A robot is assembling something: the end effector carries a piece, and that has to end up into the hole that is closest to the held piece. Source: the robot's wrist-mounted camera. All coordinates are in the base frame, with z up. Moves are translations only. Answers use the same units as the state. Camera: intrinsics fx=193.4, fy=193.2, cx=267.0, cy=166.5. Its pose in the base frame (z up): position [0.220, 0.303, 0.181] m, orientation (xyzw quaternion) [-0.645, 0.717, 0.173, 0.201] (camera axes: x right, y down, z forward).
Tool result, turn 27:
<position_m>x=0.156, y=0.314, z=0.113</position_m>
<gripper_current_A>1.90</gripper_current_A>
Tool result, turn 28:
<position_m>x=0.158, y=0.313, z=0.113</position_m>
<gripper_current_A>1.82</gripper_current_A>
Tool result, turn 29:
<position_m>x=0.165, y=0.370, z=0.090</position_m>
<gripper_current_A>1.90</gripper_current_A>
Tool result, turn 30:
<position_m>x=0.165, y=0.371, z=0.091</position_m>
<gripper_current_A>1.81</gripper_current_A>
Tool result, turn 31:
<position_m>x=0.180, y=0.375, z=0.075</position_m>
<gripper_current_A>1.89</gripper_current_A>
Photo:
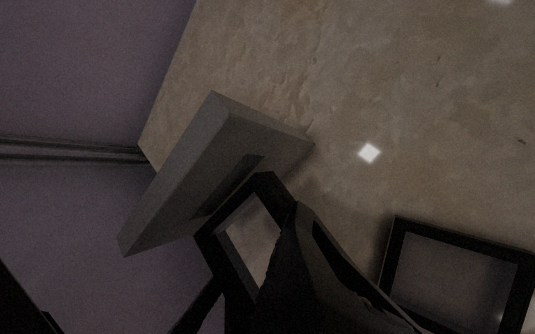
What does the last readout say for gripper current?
1.89 A
